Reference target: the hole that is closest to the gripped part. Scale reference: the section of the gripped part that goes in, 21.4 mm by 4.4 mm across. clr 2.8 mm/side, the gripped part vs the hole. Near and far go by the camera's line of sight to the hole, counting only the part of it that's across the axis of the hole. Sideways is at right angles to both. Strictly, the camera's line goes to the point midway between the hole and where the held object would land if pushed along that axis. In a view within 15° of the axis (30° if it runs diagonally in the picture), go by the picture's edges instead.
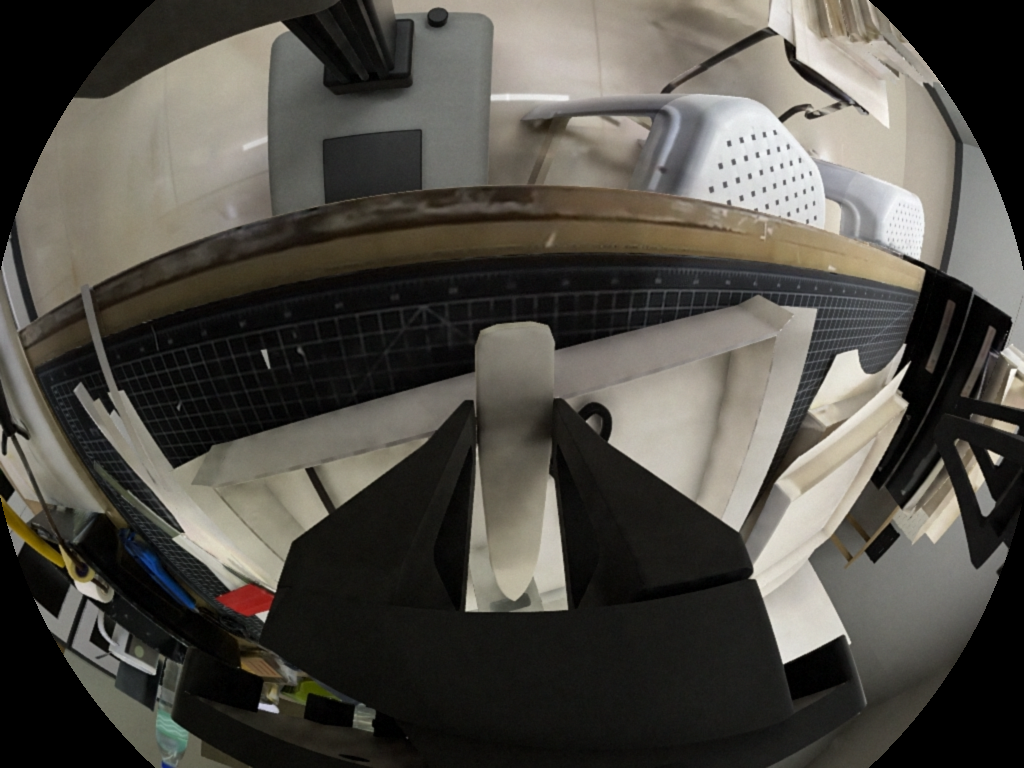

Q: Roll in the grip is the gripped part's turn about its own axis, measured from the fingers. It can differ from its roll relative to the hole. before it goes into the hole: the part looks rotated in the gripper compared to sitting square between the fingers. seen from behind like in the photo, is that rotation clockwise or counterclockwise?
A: counterclockwise

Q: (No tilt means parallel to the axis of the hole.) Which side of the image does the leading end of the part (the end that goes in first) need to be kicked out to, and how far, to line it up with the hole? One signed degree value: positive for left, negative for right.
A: -9°

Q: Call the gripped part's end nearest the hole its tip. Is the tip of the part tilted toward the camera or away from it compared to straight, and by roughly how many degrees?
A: Away from the camera, 5°

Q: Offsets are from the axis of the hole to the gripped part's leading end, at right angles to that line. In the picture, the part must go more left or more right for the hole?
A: More left
